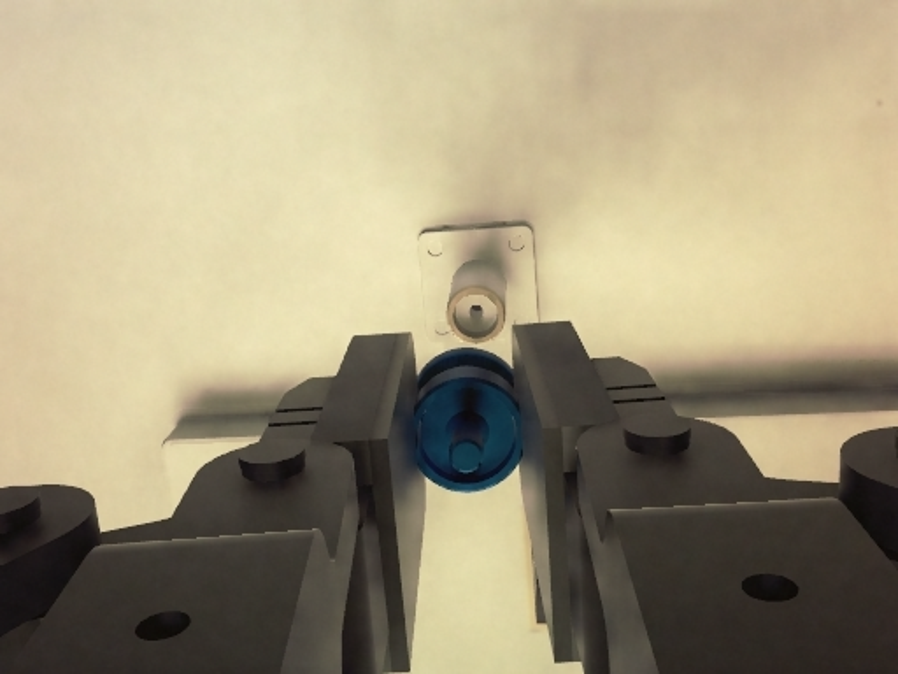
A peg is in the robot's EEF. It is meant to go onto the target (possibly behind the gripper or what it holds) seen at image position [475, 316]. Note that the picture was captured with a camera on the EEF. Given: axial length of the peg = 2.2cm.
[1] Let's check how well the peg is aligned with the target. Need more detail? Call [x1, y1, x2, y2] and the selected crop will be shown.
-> [360, 250, 650, 540]
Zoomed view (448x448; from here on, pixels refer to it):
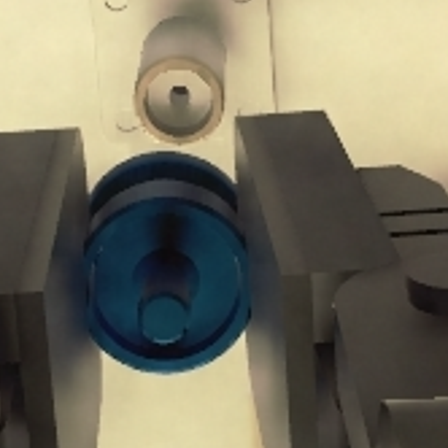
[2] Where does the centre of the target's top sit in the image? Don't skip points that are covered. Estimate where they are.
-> [178, 103]
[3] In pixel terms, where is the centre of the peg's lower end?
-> [166, 231]
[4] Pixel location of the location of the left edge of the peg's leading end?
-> [81, 217]
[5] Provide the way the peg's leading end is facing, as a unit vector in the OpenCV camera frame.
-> [0.02, -0.21, 0.98]
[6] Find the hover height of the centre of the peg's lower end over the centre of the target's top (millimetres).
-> 13.0 mm
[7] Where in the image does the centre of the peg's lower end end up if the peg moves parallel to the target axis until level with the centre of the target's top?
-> [175, 177]
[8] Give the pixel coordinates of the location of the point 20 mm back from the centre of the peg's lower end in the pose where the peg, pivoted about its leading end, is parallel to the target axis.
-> [149, 337]
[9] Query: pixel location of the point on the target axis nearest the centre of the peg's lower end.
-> [169, 151]
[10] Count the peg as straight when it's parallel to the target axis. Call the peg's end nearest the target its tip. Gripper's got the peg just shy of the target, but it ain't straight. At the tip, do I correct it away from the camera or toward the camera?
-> Toward
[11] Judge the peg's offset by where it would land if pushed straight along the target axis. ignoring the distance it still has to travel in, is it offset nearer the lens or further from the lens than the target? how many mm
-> further from the lens, 6.9 mm
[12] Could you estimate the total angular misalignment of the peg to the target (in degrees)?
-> 7°
